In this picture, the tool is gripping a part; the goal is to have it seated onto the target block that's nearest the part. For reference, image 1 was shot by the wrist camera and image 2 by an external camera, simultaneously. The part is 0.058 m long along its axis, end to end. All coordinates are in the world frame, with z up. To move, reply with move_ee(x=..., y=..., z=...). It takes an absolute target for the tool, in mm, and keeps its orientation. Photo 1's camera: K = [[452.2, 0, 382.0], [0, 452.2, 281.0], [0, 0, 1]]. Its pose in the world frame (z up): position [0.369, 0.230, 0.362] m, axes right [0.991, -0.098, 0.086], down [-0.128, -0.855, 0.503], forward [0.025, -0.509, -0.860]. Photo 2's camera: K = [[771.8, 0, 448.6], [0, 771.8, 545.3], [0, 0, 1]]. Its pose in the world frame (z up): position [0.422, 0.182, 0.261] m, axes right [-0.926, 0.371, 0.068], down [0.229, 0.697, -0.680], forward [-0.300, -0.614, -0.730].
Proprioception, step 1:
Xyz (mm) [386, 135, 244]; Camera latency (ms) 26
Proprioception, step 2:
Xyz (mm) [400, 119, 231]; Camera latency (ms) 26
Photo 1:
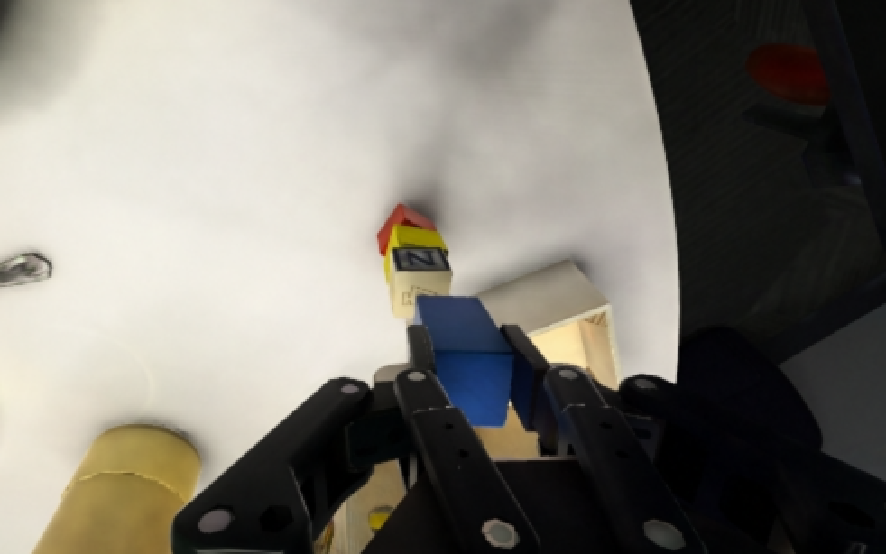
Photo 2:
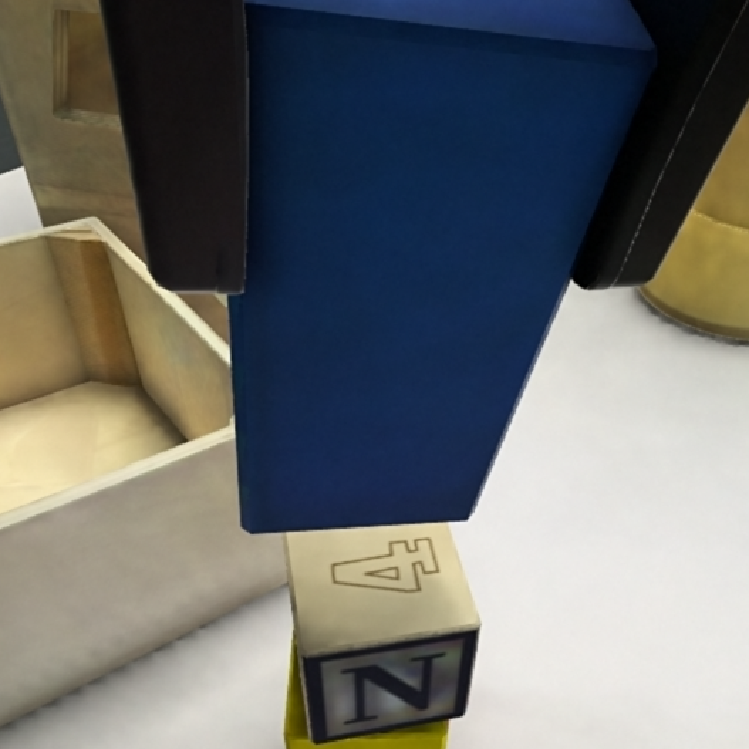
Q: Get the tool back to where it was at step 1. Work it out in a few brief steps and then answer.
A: Now at [400, 119, 231]
Move by [-14, 16, 13]
x: 400 - 14 = 386
y: 119 + 16 = 135
z: 231 + 13 = 244
Answer: move_ee(x=386, y=135, z=244)
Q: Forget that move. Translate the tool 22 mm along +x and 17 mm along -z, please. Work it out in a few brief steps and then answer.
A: Now at [400, 119, 231]
Move by [22, 0, -17]
x: 400 + 22 = 422
y: 119 + 0 = 119
z: 231 - 17 = 214
Answer: move_ee(x=422, y=119, z=214)
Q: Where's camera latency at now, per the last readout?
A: 26 ms
